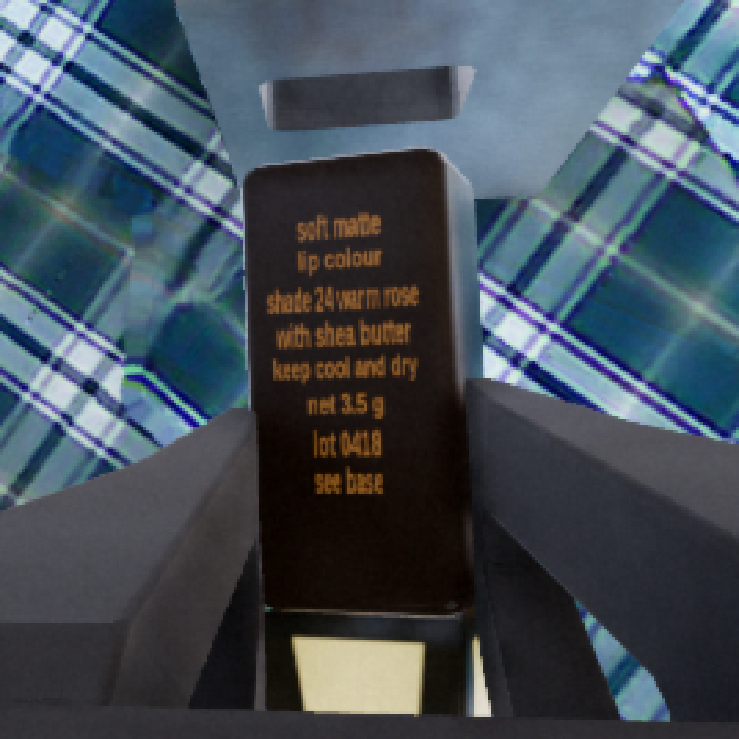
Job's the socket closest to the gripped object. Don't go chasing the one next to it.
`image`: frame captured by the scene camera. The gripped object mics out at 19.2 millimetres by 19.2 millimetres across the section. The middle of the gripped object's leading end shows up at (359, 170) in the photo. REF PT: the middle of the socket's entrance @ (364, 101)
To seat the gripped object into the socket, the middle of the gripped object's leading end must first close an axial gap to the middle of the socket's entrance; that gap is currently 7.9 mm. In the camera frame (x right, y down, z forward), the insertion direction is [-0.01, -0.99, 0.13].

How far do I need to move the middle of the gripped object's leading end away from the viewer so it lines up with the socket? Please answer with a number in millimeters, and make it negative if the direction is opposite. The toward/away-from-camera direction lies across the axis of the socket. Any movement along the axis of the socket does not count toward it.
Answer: 3.6
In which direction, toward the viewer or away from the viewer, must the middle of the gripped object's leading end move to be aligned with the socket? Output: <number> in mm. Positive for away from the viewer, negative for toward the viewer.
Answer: 3.6
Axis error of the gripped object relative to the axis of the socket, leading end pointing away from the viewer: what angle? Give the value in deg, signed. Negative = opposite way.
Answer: -1.2
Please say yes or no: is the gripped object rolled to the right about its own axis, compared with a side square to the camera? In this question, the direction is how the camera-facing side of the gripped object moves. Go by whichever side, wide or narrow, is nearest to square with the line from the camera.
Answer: no
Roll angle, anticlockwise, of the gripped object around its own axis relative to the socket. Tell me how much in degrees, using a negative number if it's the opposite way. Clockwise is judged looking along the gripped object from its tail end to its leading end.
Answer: 14.2
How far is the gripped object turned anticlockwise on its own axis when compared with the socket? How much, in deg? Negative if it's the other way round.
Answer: 14.2
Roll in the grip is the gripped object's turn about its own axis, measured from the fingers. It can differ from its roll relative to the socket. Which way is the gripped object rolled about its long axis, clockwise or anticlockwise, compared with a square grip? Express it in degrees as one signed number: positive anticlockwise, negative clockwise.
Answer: 15.4
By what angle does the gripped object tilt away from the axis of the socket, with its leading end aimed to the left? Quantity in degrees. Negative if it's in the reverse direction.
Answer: -0.1
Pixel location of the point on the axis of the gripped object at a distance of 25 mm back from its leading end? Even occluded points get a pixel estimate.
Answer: (370, 425)
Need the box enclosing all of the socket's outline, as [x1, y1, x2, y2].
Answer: [258, 63, 478, 132]
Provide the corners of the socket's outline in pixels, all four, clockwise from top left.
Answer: (258, 81), (478, 63), (458, 119), (269, 132)
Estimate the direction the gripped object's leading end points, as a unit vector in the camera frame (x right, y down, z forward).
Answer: [-0.02, -0.99, 0.11]
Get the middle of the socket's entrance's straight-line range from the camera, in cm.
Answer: 13.9 cm
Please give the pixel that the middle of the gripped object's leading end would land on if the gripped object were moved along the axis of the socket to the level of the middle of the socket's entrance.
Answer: (355, 92)
